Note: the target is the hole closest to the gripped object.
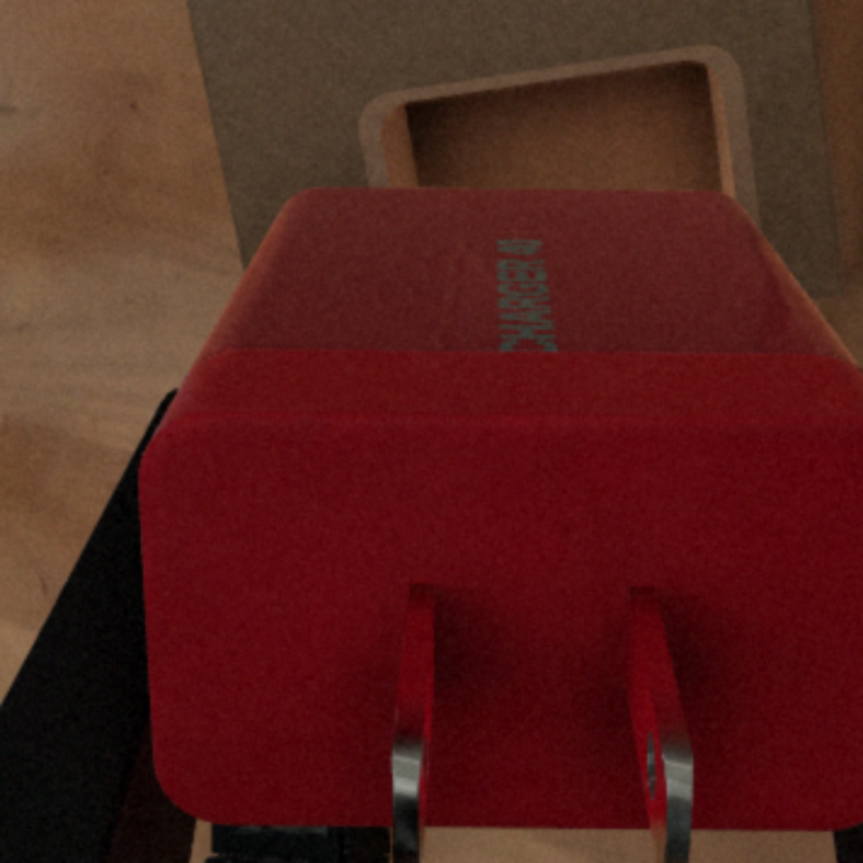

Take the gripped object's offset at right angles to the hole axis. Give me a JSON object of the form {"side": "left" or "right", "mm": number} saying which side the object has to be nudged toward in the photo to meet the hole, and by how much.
{"side": "right", "mm": 3.6}
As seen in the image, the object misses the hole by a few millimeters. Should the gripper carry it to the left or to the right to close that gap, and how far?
To the right, 3.6 mm
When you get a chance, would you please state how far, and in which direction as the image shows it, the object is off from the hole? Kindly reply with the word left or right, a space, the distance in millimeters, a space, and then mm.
left 3.6 mm
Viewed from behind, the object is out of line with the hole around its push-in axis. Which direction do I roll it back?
Counterclockwise
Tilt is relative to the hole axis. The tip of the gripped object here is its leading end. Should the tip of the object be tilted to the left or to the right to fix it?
The tip should be tilted to the right.
